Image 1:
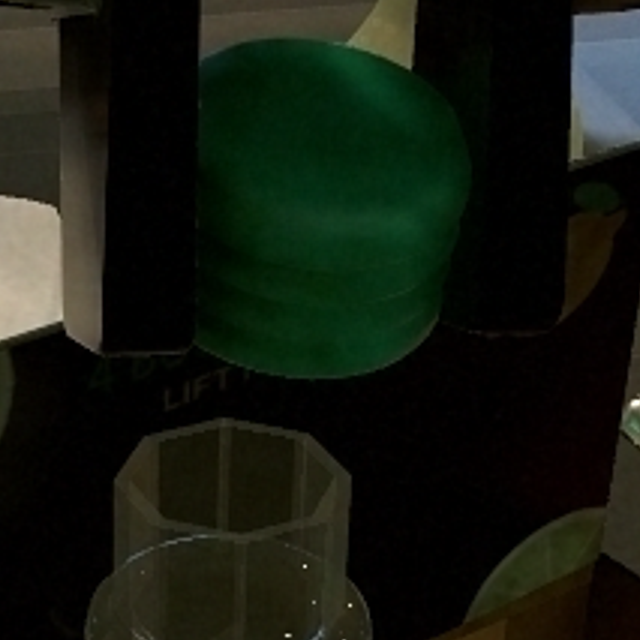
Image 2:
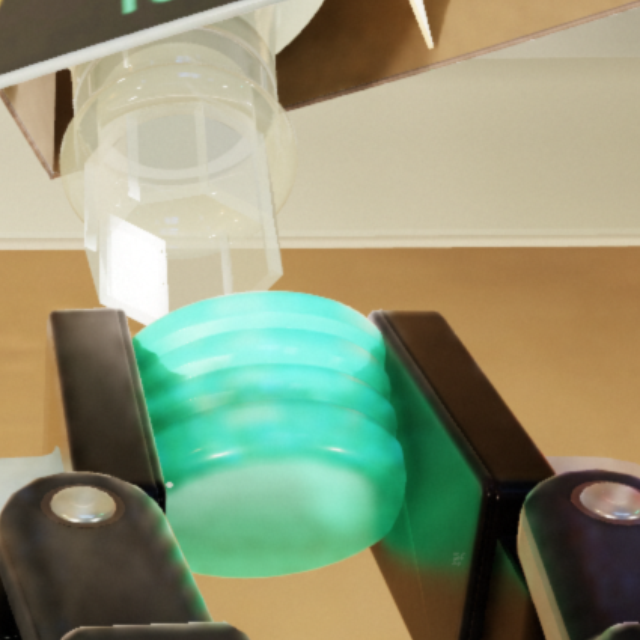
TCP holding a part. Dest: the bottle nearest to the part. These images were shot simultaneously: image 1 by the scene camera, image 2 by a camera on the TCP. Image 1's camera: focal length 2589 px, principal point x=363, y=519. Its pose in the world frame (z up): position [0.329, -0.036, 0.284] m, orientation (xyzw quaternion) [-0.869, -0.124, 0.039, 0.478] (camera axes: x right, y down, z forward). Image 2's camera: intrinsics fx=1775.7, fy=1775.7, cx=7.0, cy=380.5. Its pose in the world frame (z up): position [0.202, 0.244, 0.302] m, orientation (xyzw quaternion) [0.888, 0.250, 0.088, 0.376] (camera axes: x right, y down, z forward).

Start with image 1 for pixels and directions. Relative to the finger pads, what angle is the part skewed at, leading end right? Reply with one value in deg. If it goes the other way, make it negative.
-1
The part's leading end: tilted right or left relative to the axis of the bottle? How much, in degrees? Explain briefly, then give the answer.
Leading end at x=290, y=282
10 mm back along its center line: x=308, y=189
If it were straight, that would be at x=294, y=175
The difference has a component of 14.2 px right
At about 12.16 px/mm, that's 14.2 / 12.16 = 1.2 mm
Its tail end leans asin(1.2 / 10) = 7° that way, so its leading end points left
Final answer: 7° left
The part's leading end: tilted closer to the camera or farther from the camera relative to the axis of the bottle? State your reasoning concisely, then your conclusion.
If it were straight, the part would be seen about 62° from end-on
It's seen about 51° from end-on
Its tail end leans 62 - 51 = 11° closer to the camera, so its leading end points farther from the camera
Final answer: farther
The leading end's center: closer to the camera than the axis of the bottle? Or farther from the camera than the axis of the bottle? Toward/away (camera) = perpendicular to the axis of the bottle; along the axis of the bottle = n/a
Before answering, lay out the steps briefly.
Image 1: leading end at x=290, y=282, bottle at x=233, y=478
Image 2: leading end at x=247, y=363, bottle at x=184, y=260
Let g be the gap along the axis, d the offset away from image 1's camera, and s the offset to the right in image 1
s ≈ 4.3 mm
In image 1 it looks 16.7 mm out along the axis: 0.85 g + 0.53 d - 0.01 s = 16.7
In image 2 it looks 10.0 mm out along the axis: 0.66 g - 0.7 d + 0.28 s = 10.0
Solving: g = 17.3 mm, d = 3.8 mm
Final answer: farther
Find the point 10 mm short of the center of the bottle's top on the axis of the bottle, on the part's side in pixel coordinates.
x=235, y=378
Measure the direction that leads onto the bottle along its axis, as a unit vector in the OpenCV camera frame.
[-0.05, 0.84, 0.54]
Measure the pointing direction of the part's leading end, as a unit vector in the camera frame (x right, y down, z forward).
[-0.17, 0.71, 0.69]
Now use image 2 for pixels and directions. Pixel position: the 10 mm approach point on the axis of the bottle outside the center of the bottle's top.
x=188, y=328
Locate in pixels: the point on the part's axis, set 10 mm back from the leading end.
x=259, y=455
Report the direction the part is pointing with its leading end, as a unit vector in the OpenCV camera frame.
[-0.03, -0.85, 0.53]
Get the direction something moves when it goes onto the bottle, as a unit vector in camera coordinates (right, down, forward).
[0.03, -0.71, 0.70]
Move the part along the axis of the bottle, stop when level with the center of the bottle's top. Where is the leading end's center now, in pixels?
x=236, y=242
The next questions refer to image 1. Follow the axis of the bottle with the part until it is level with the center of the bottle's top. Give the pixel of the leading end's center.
x=283, y=457
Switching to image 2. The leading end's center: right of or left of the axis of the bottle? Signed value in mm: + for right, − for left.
5.4
